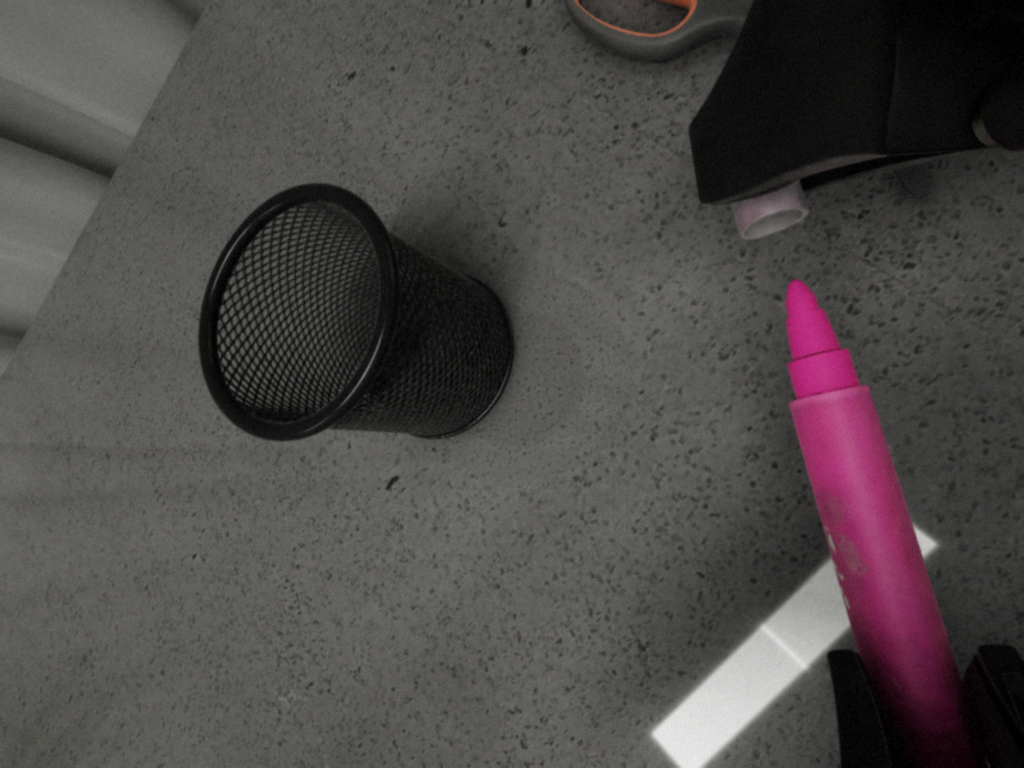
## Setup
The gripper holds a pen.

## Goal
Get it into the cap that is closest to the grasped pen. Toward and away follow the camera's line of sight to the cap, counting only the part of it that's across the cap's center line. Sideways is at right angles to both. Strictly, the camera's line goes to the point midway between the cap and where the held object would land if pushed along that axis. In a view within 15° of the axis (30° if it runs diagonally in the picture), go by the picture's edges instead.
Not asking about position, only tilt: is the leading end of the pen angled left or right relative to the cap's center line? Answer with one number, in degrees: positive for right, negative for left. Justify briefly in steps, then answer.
Leading end at (794,280)
50 mm back along its center line: (864,515)
If it were straight, that would be at (866,515)
The difference has a component of 2.0 px left
At about 5.82 px/mm, that's 2.0 / 5.82 = 0.3 mm
Its back end leans asin(0.3 / 50) = 0° that way
=> 0
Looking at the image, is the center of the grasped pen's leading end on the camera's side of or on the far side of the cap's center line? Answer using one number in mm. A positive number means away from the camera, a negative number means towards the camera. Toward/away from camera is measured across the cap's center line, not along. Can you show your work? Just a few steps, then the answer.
Leading end at (794,280), cap at (772,223)
Gap along the axis ≈ 16.1 mm
Pushed straight in, it lands at (773,211)
Its miss has a component of 11.6 px towards the camera
Scale that way ≈ 1.43 px/mm
Offset = 11.6 / 1.43 = 8.1 mm
=> -8.1
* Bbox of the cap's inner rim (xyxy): [744, 210, 801, 236]
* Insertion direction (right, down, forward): [-0.20, -0.97, 0.17]
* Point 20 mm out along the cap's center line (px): (797,304)
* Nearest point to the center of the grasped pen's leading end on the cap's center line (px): (792,288)
